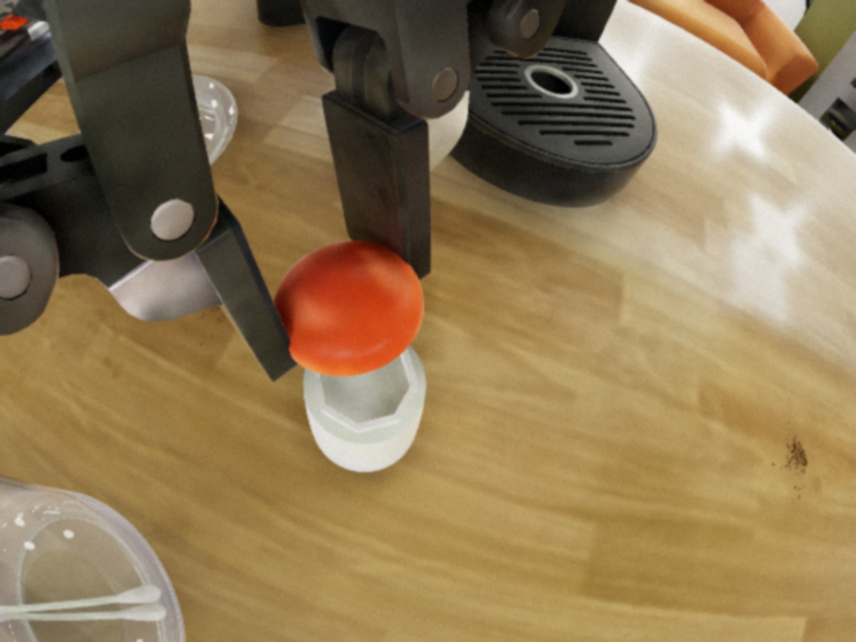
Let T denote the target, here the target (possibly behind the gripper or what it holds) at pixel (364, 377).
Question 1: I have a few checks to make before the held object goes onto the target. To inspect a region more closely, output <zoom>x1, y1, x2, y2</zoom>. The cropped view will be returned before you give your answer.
<zoom>100, 170, 430, 500</zoom>
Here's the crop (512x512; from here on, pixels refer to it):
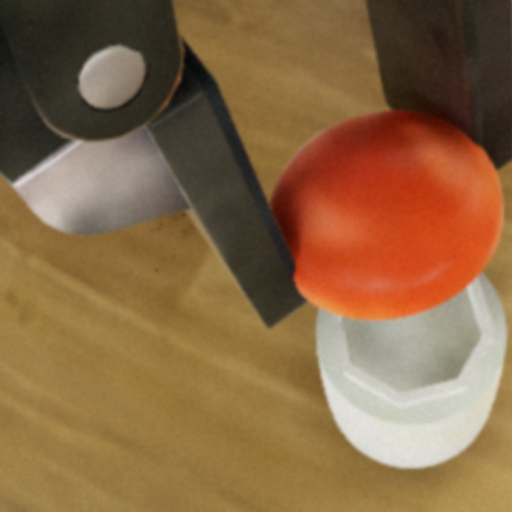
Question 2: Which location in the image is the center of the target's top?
(411, 321)
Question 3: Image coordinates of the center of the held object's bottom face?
(387, 219)
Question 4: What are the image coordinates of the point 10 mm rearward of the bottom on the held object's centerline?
(373, 167)
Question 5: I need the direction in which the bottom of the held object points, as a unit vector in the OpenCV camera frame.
[0.02, 0.58, 0.81]
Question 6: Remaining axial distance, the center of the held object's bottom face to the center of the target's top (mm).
15.1 mm
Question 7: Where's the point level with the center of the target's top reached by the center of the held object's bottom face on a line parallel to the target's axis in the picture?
(389, 263)
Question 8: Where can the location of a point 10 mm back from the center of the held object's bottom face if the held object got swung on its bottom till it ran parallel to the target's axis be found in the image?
(385, 181)
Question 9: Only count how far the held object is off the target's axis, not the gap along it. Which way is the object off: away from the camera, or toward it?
away
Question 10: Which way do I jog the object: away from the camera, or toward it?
toward
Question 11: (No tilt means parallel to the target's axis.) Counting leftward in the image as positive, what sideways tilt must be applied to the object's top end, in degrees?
-8°
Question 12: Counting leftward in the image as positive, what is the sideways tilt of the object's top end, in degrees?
8°
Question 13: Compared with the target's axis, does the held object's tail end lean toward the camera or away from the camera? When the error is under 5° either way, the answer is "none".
Away
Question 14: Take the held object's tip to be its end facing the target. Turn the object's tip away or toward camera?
away
